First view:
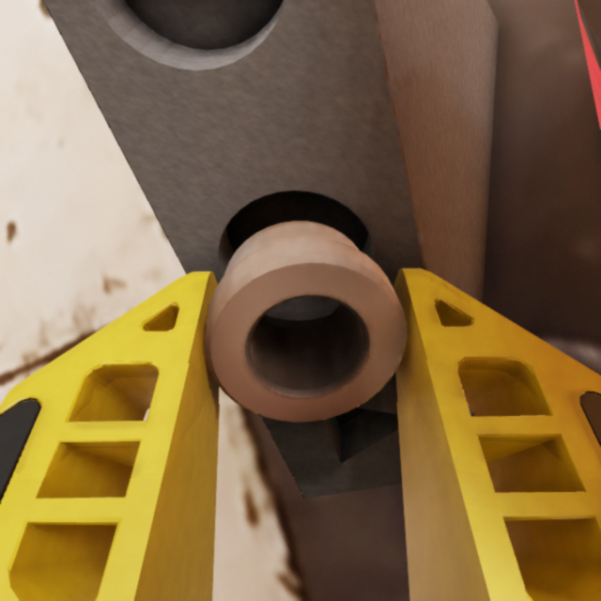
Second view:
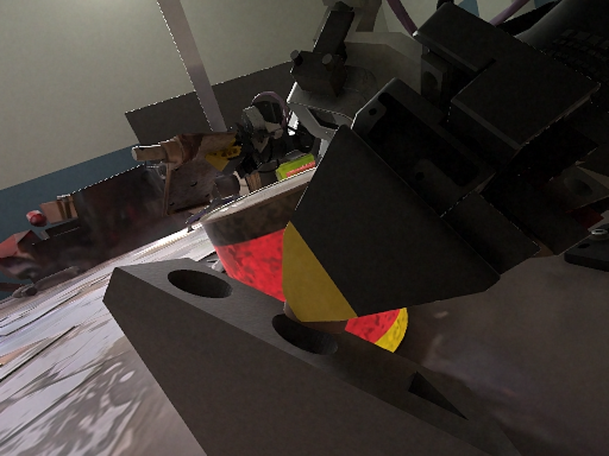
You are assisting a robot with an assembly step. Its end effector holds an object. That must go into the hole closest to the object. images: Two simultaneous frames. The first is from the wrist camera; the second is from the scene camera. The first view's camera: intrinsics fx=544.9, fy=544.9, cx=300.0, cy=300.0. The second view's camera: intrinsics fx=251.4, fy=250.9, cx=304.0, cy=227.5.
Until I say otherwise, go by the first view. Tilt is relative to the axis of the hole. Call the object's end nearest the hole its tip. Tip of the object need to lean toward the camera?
Yes

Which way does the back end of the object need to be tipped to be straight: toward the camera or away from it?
The back end needs to be tipped away from the camera.

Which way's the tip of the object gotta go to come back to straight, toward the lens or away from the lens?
Toward

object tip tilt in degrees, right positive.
-6

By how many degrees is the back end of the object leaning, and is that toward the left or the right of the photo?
6°, toward the right.

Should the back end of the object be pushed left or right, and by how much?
Left, 6°

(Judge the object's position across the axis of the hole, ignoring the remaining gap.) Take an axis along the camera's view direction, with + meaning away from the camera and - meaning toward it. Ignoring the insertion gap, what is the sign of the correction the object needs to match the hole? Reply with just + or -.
-

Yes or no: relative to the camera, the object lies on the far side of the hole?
Yes

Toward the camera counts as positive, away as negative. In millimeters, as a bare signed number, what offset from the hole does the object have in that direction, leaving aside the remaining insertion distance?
-1.8
